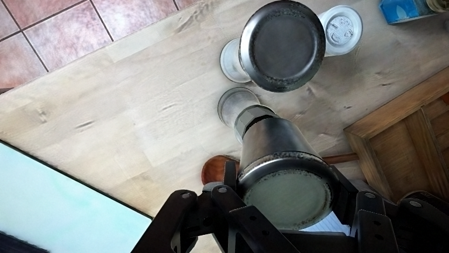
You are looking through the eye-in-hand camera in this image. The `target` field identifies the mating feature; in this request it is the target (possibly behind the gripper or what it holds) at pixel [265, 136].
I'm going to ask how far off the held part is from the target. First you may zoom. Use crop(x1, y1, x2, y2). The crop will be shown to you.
crop(220, 90, 360, 230)
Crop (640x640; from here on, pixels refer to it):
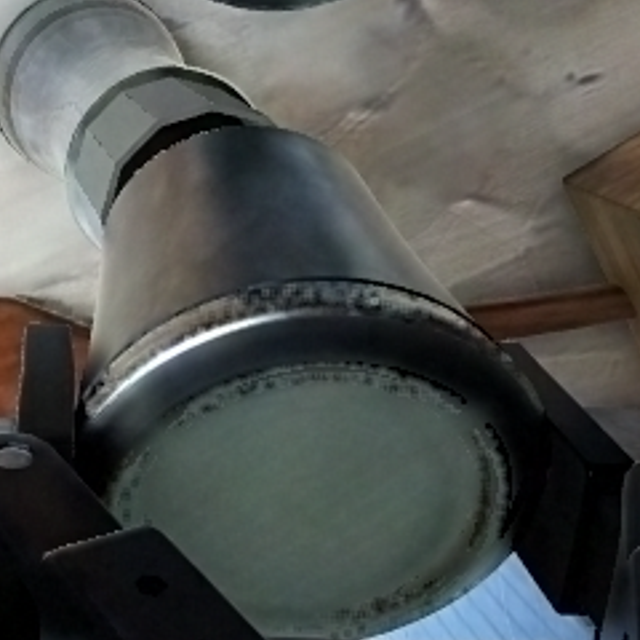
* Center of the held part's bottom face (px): (236, 242)
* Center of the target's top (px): (210, 213)
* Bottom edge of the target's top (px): (206, 317)
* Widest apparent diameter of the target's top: 221 px
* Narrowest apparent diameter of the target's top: 203 px
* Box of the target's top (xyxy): [104, 107, 315, 314]
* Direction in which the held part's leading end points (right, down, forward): [0.02, -0.52, 0.86]
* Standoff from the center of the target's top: 17.2 mm
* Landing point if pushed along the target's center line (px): (210, 216)
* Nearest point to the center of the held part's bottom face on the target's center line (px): (235, 239)
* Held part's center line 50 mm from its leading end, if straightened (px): (344, 353)
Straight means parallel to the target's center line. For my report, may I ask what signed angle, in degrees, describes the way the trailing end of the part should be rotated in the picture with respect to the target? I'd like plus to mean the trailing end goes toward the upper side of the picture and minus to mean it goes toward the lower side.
+18°
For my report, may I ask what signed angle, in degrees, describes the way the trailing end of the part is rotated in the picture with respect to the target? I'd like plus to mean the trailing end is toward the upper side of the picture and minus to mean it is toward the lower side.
-18°
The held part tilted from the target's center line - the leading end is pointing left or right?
Right
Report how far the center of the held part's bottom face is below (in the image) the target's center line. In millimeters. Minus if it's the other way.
0.7
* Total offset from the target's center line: 0.7 mm
